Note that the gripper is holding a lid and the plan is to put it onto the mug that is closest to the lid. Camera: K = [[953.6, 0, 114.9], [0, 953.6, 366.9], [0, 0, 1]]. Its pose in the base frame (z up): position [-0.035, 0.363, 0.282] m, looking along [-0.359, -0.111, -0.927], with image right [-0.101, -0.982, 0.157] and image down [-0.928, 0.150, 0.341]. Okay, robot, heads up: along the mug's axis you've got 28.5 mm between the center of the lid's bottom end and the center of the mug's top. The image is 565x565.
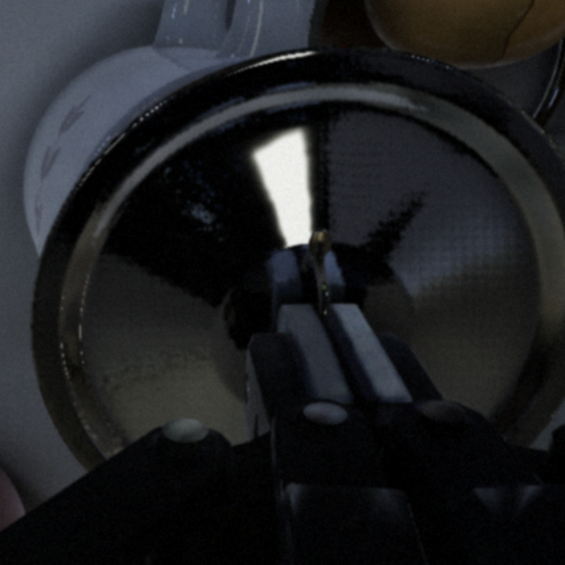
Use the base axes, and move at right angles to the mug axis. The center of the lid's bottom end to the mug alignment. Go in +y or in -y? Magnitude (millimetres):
+y, 1.5 mm
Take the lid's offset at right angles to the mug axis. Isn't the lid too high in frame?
No
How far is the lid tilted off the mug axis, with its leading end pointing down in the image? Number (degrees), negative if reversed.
-10
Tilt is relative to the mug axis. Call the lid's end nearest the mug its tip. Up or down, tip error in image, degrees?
Up 10°
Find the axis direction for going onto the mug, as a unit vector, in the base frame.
[0.00, 0.00, -1.00]
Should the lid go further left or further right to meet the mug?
left
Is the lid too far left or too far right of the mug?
right
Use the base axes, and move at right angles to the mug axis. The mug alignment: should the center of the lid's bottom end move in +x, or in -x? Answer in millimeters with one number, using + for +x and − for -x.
4.0
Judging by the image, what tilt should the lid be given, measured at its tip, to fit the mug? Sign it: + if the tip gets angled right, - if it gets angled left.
-9°
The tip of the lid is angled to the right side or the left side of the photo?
It is angled to the right side.
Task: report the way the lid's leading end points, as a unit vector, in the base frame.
[0.15, -0.18, -0.97]
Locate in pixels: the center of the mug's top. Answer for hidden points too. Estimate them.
(253, 267)
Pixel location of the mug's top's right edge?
(439, 259)
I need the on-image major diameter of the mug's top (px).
400 px
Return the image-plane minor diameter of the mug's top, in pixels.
367 px
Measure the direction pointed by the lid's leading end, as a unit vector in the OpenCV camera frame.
[0.01, -0.50, 0.87]
